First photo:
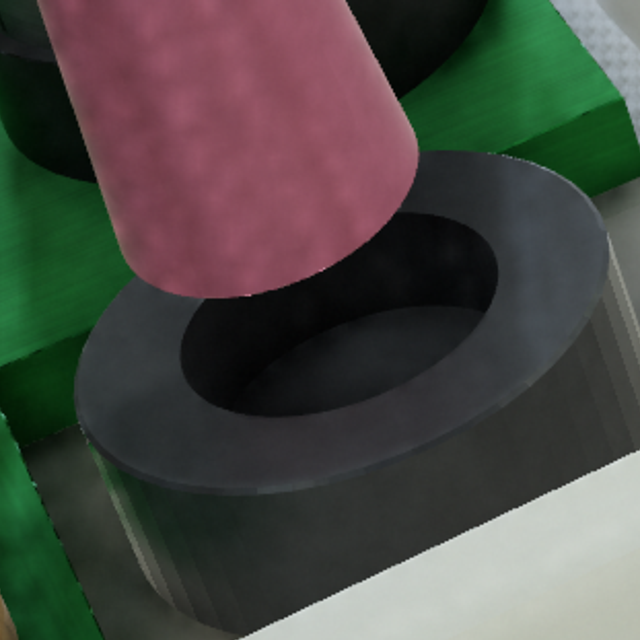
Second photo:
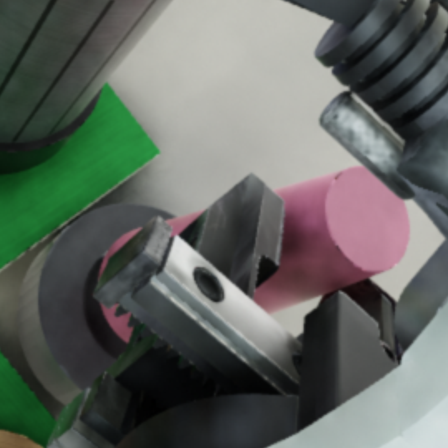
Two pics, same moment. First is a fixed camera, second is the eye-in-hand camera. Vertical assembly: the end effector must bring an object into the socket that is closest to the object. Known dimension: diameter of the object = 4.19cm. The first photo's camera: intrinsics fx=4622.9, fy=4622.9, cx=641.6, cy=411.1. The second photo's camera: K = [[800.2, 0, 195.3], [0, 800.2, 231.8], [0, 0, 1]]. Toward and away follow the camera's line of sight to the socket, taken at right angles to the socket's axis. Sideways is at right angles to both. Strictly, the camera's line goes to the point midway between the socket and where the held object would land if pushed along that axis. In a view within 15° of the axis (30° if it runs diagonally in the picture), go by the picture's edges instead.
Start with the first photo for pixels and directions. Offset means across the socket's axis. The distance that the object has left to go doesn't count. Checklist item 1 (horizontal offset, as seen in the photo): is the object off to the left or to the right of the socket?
Left
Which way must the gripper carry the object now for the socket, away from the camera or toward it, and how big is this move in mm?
Toward the camera, 2 mm.
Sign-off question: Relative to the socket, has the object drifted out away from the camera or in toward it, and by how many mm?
Out away from the camera, 2 mm
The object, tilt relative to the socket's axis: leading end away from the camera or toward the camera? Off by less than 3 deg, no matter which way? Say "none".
Away
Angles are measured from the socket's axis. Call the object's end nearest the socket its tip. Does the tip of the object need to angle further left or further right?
Further left
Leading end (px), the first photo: (268, 192)
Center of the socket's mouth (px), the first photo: (338, 312)
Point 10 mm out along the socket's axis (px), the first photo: (315, 253)
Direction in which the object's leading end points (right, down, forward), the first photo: [0.27, 0.72, 0.64]
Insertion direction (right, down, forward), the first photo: [0.26, 0.78, 0.57]
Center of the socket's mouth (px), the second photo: (143, 304)
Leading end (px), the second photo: (157, 289)
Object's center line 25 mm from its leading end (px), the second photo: (194, 277)
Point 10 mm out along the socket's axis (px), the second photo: (155, 297)
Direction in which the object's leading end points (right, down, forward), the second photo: [-0.49, 0.21, 0.85]
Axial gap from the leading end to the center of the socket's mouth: 20 mm
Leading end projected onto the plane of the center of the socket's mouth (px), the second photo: (133, 302)
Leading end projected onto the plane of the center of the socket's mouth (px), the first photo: (314, 310)
